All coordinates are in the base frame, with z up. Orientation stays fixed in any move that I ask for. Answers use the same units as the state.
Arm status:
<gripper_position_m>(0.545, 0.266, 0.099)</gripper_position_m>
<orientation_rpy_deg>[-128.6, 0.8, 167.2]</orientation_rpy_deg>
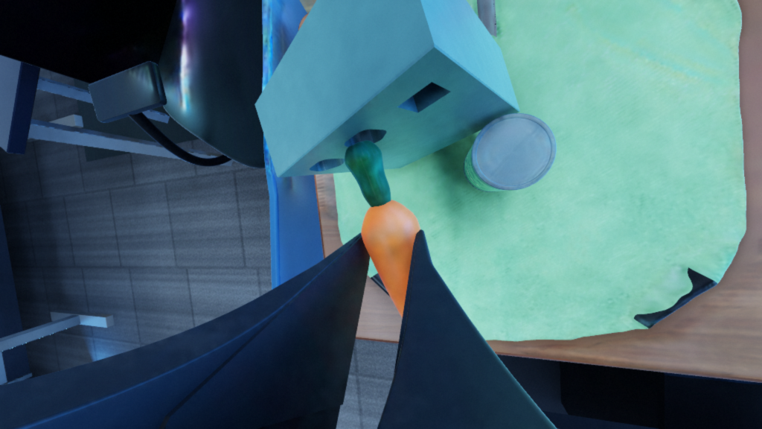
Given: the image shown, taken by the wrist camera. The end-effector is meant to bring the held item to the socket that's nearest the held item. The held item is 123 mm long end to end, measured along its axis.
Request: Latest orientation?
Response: [-128.6, 0.8, 167.2]
